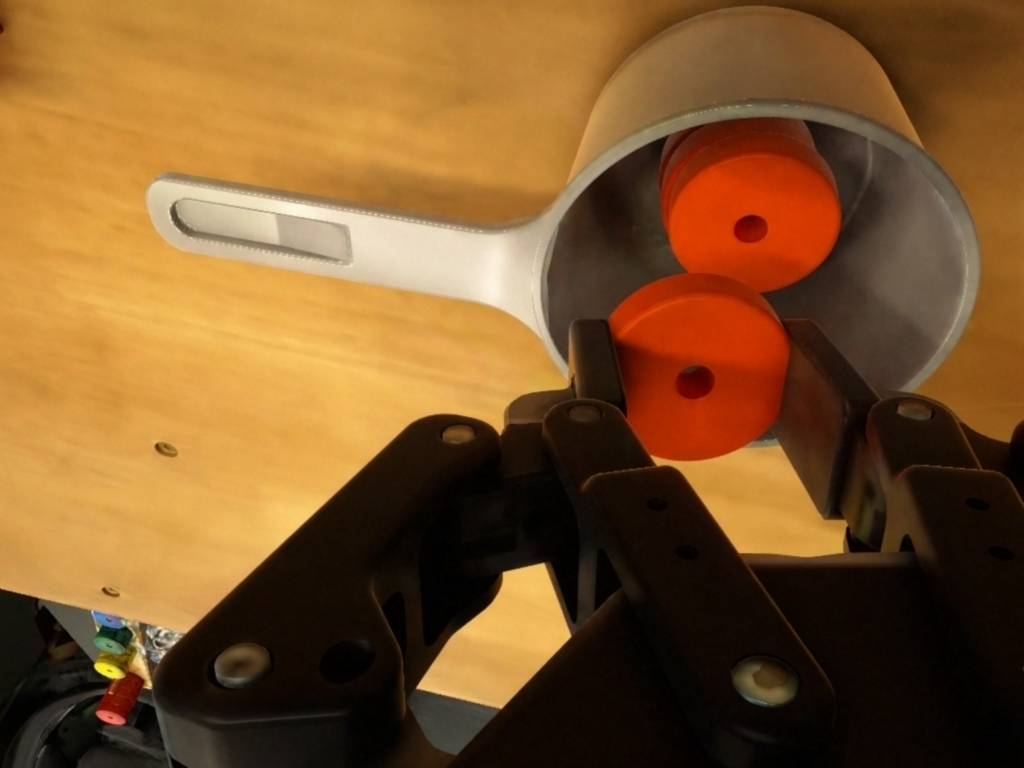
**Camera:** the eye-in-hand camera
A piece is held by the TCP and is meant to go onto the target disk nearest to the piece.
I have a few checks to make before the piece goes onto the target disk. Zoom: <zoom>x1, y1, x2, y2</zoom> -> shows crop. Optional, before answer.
<zoom>450, 50, 880, 480</zoom>
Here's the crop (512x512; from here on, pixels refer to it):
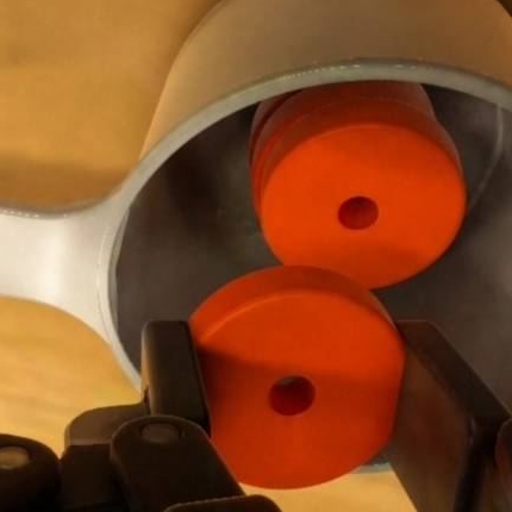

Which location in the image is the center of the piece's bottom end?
[283, 366]

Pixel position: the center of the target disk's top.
[360, 213]

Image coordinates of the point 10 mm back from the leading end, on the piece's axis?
[293, 397]

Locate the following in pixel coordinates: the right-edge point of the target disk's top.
[467, 207]

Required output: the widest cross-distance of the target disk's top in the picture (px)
208 px

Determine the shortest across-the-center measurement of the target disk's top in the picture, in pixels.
165 px

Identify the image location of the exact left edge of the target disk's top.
[259, 219]

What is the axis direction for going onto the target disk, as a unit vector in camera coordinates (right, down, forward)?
[0.16, -0.69, 0.70]

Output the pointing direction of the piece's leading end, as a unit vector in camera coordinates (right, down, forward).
[0.00, -0.52, 0.85]

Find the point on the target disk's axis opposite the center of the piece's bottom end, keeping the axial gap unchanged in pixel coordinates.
[369, 348]

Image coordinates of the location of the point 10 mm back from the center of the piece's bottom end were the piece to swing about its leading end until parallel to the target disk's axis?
[282, 408]

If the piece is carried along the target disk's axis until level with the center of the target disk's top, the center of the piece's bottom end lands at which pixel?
[286, 231]

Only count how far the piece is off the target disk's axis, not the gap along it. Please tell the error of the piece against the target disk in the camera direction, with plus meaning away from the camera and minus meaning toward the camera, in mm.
+3 mm

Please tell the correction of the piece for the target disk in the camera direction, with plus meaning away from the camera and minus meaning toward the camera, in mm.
-3 mm

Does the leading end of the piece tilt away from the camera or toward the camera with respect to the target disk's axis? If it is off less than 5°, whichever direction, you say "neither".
away

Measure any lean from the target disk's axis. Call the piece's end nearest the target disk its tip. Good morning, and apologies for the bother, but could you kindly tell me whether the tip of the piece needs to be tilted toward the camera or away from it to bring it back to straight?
Toward

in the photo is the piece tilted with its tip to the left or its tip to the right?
left

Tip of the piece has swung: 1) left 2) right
1
